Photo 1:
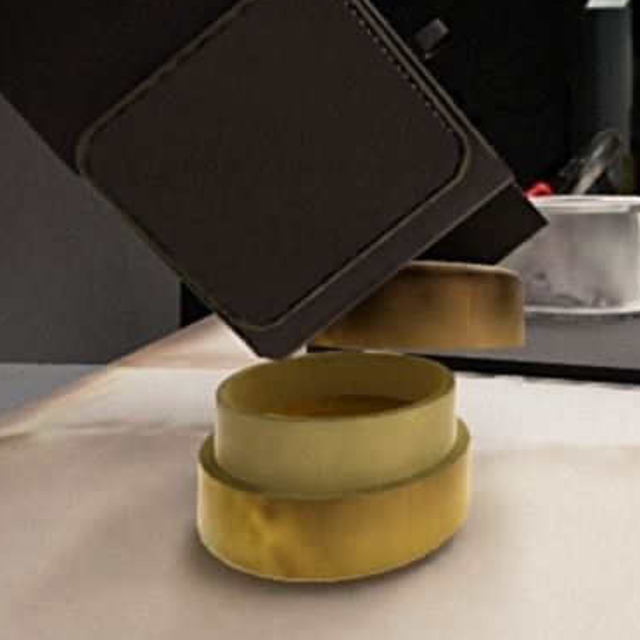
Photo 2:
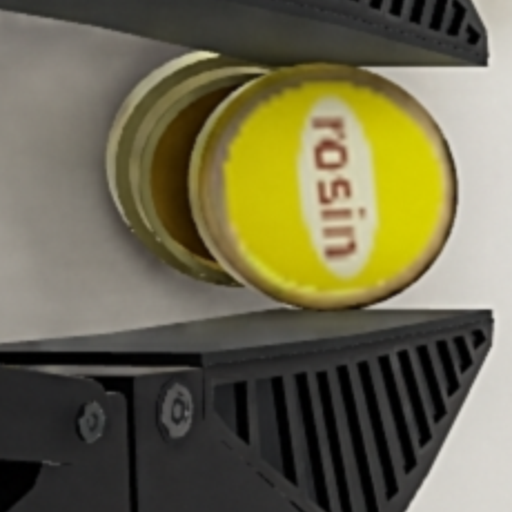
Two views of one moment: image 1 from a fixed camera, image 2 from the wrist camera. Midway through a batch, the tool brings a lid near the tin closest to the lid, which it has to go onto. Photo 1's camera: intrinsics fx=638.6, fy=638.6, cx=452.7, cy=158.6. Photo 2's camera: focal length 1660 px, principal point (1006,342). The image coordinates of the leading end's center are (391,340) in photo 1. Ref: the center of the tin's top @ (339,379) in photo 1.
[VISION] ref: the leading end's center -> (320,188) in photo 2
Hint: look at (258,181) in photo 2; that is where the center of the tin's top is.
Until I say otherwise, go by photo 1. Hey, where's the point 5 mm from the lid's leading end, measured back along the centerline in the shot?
(393,295)
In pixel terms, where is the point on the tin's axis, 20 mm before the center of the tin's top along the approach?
(341,205)
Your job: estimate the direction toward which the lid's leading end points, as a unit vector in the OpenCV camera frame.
[-0.02, 0.97, -0.23]
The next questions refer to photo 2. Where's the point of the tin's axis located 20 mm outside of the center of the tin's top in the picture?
(298,211)
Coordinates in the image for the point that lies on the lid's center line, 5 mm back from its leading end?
(330,188)
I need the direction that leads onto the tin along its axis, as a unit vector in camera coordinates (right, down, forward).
[-0.58, -0.25, 0.78]
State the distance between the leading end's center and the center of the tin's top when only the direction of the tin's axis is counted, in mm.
4.7
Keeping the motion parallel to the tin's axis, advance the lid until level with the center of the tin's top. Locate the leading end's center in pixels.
(311,181)
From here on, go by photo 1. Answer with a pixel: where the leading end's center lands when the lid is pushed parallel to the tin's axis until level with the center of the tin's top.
(391,383)
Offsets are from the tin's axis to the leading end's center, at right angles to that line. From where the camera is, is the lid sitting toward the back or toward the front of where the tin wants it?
front
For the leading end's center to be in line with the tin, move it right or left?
left
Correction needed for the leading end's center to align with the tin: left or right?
left
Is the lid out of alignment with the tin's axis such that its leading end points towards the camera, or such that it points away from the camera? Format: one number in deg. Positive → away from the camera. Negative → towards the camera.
-11
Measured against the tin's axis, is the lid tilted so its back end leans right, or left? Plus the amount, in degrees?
3° right
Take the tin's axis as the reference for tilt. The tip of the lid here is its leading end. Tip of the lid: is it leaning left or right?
Left.
